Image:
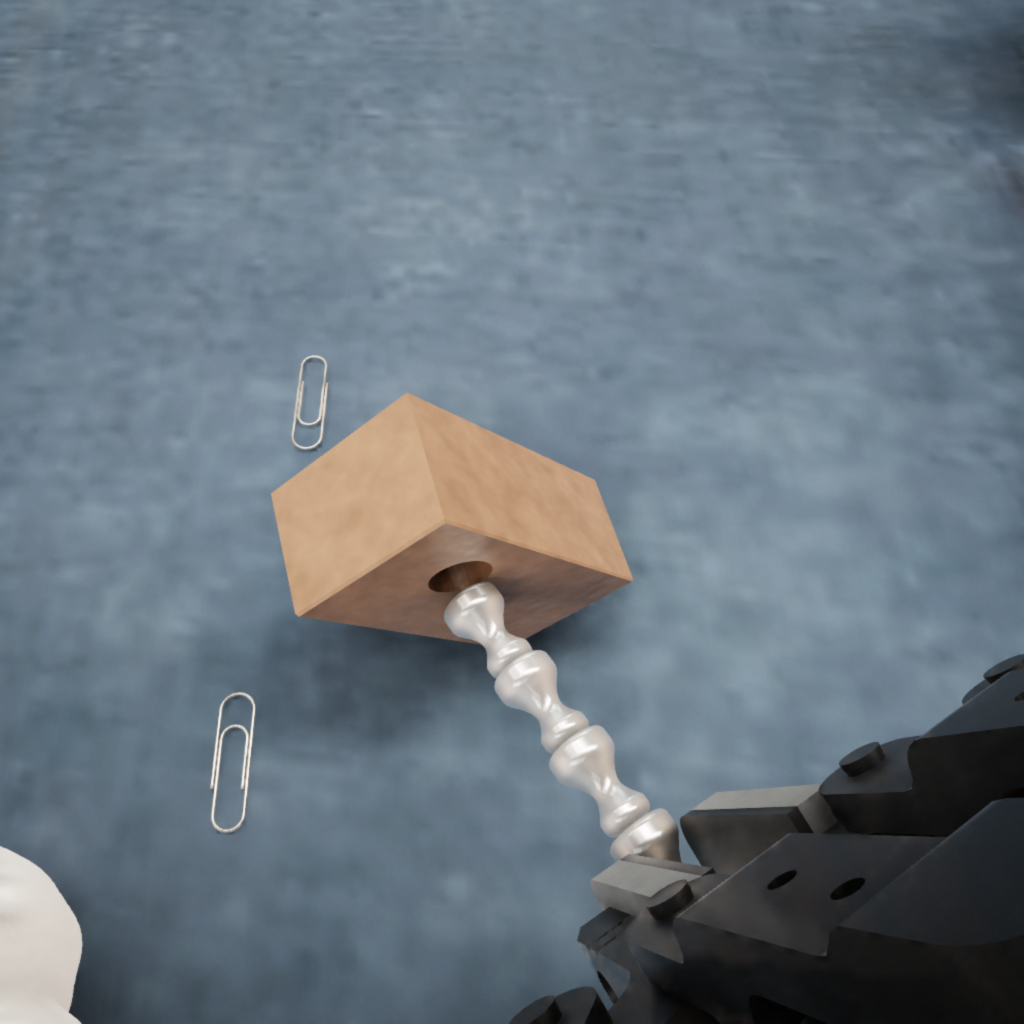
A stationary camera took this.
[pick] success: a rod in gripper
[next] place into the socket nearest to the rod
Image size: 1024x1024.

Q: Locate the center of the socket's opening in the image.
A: (460, 577)
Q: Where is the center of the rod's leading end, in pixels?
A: (467, 600)
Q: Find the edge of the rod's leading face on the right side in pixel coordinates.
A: (492, 584)
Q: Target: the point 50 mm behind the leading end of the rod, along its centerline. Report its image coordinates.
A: (641, 838)
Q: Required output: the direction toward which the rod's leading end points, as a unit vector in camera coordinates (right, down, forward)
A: [-0.56, -0.69, 0.47]
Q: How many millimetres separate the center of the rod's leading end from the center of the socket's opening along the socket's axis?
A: 2.3 mm
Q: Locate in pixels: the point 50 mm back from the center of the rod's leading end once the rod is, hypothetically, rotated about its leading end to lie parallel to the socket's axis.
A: (552, 888)
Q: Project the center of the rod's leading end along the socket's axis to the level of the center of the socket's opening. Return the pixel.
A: (464, 589)
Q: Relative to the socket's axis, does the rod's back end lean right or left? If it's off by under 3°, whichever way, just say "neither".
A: right
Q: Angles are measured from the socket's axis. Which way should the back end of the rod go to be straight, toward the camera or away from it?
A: Away from the camera, by 5°.
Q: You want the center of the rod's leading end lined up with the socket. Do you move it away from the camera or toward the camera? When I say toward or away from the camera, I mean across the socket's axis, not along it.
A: toward
